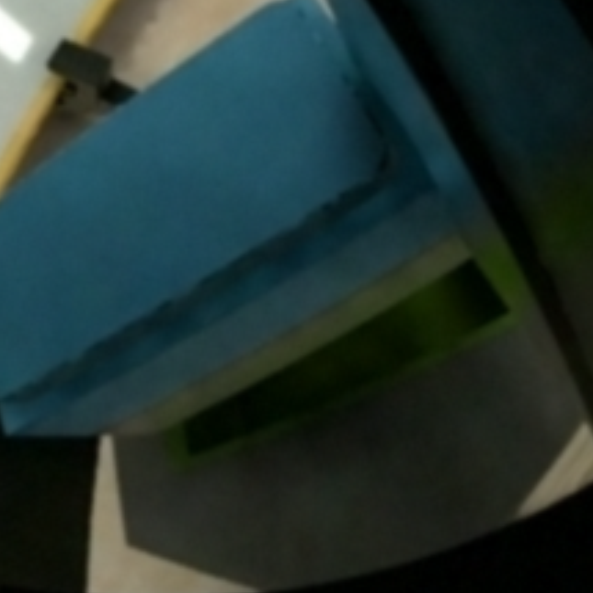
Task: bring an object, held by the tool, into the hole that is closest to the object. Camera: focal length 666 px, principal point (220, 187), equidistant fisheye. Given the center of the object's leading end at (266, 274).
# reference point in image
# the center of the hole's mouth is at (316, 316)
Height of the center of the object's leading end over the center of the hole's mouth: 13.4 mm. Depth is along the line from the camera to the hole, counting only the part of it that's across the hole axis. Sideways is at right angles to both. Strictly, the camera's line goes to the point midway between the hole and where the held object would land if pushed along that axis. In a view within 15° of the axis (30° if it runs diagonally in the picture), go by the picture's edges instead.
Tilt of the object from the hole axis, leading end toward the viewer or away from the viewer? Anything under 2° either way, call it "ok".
Away

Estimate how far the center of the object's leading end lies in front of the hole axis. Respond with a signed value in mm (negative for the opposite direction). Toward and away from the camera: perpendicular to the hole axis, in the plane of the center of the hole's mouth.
-4.8

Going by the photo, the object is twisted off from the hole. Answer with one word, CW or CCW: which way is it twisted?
CCW

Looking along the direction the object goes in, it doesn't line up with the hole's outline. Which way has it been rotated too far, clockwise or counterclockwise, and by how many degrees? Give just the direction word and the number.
counterclockwise 4

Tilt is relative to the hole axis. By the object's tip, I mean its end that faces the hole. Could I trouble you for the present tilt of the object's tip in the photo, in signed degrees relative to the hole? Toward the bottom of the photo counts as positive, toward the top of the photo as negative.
-6°
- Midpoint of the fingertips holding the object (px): (197, 209)
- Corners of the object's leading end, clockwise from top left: (99, 285), (378, 104), (475, 255), (154, 434)
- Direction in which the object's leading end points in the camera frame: [0.44, 0.29, 0.85]
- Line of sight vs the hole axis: 33°
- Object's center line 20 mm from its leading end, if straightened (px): (203, 221)
